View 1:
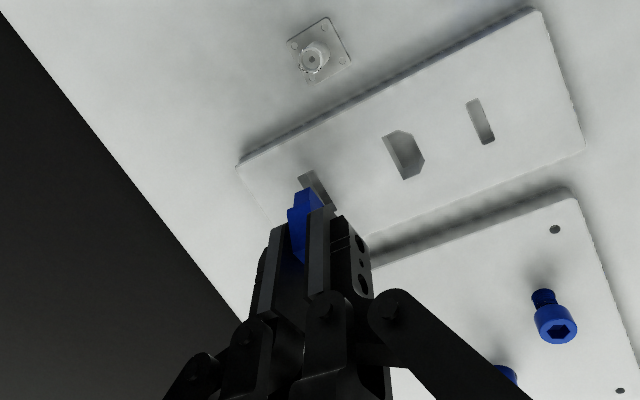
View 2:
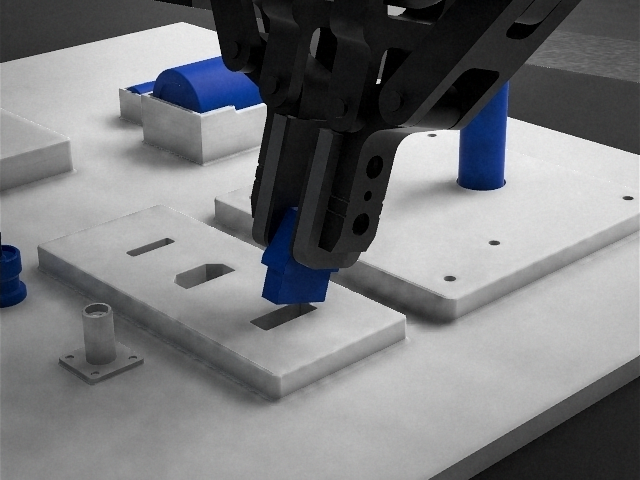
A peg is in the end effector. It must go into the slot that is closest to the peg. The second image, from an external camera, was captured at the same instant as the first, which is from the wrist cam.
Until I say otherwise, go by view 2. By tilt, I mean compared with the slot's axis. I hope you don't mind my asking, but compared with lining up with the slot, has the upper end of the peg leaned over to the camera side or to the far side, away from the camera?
Far side
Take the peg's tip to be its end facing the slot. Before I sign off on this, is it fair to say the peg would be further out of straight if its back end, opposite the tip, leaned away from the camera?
Yes
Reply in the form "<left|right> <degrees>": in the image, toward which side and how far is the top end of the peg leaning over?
right 13
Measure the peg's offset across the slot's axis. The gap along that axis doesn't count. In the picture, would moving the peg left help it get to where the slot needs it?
Yes
